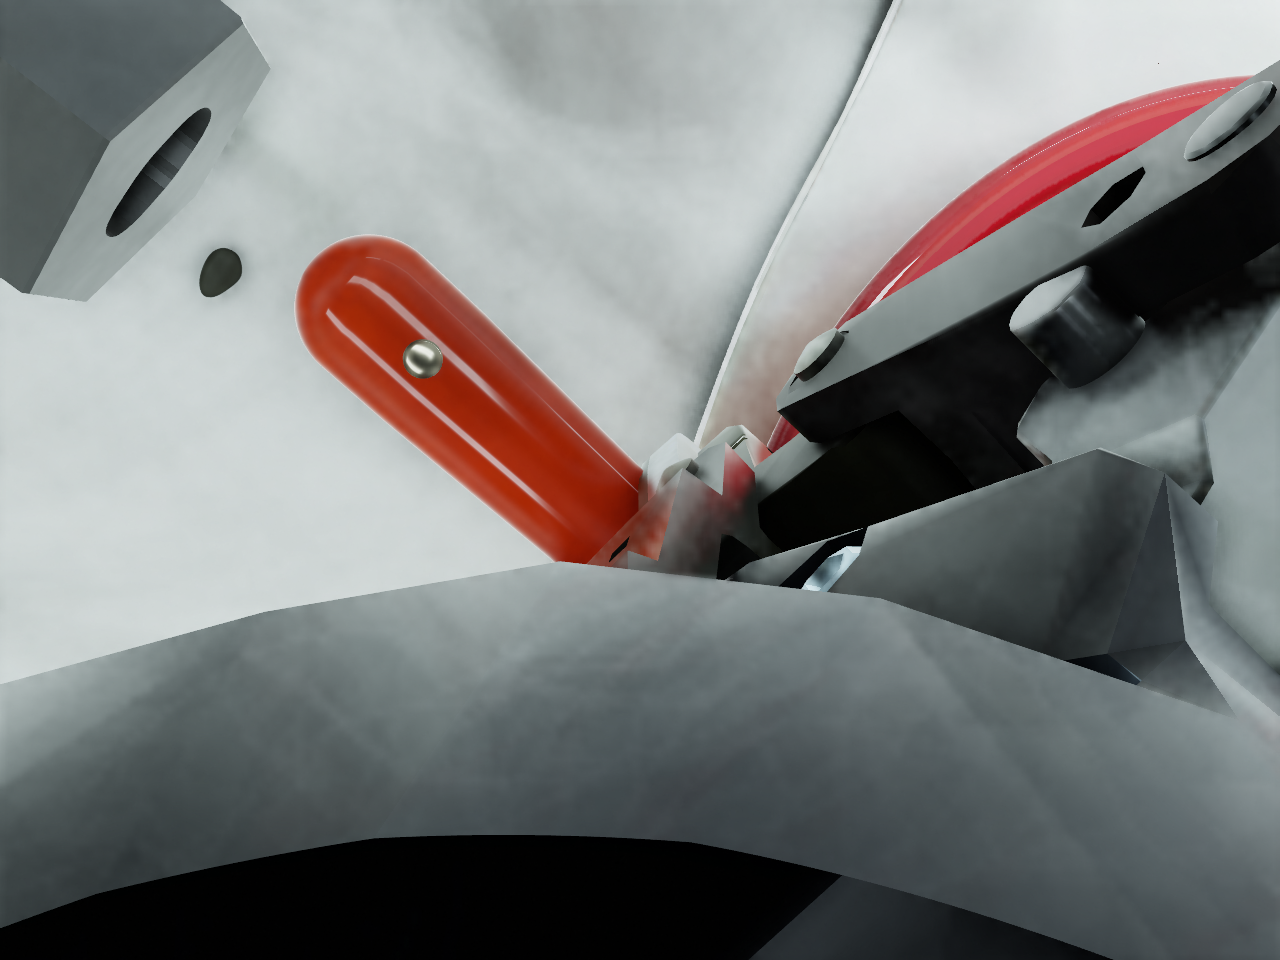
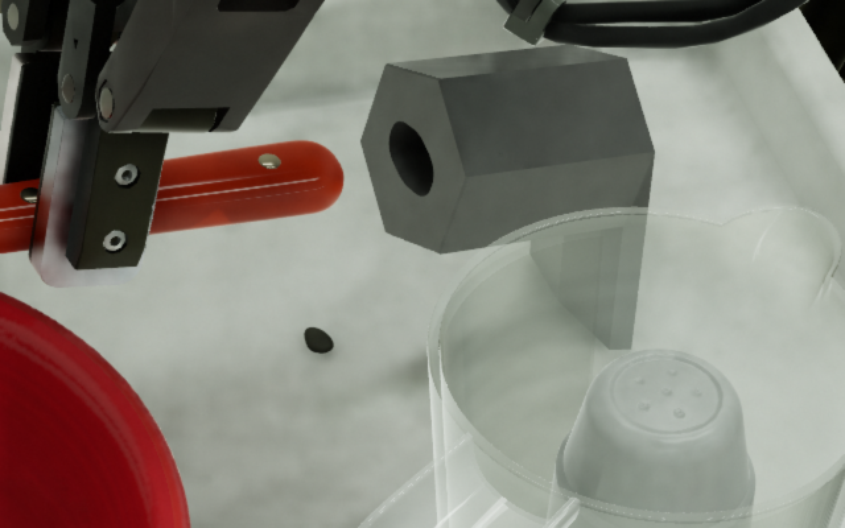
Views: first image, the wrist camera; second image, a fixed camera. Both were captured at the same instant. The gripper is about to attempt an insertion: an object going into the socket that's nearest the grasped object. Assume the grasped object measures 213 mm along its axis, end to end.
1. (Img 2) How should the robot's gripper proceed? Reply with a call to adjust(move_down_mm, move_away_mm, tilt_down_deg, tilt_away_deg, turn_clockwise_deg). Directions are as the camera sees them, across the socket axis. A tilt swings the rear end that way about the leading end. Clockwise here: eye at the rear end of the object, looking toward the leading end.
adjust(-0.8, 3.6, -1, -7, 0)
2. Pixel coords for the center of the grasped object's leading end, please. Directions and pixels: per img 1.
(313, 258)
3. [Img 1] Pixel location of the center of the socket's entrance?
(159, 172)
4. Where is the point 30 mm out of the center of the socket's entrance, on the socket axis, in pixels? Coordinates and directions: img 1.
(372, 337)
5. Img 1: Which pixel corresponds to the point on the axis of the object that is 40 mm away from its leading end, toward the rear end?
(563, 483)
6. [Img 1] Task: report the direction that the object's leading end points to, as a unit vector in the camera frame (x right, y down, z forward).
[-0.70, -0.65, -0.28]
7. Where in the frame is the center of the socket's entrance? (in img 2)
(411, 158)
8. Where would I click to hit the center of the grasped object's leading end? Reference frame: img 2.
(340, 171)
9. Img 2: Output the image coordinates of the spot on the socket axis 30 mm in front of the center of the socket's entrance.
(286, 174)
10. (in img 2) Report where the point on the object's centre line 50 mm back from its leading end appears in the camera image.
(107, 205)
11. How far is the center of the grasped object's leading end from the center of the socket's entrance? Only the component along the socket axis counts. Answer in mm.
19.4 mm
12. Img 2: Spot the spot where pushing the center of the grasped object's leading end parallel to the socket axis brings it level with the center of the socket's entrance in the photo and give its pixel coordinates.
(420, 161)
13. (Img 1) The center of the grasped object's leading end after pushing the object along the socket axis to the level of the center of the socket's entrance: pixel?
(172, 148)
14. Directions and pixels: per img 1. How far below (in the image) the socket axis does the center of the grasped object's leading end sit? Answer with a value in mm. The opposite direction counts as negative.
-3.1
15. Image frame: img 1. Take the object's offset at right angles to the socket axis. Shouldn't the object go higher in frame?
No
